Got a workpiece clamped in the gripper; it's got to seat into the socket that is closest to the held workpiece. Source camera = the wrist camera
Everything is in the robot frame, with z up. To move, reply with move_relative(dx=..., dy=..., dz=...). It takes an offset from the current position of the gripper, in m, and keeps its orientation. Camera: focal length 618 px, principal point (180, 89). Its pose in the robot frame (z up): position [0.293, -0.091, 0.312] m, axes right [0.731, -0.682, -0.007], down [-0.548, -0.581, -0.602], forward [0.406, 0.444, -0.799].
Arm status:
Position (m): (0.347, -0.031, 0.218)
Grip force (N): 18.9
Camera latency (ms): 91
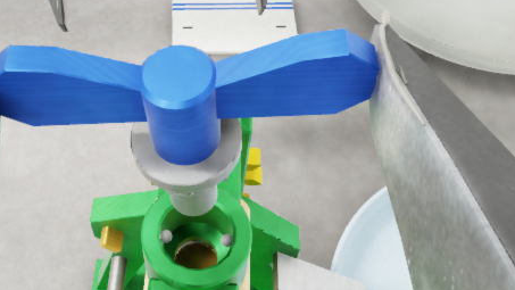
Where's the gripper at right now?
(0.347, -0.031, 0.218)
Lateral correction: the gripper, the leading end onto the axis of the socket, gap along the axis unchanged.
move_relative(dx=-0.002, dy=-0.003, dz=0.000)
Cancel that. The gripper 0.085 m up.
move_relative(dx=0.000, dy=0.000, dz=0.085)
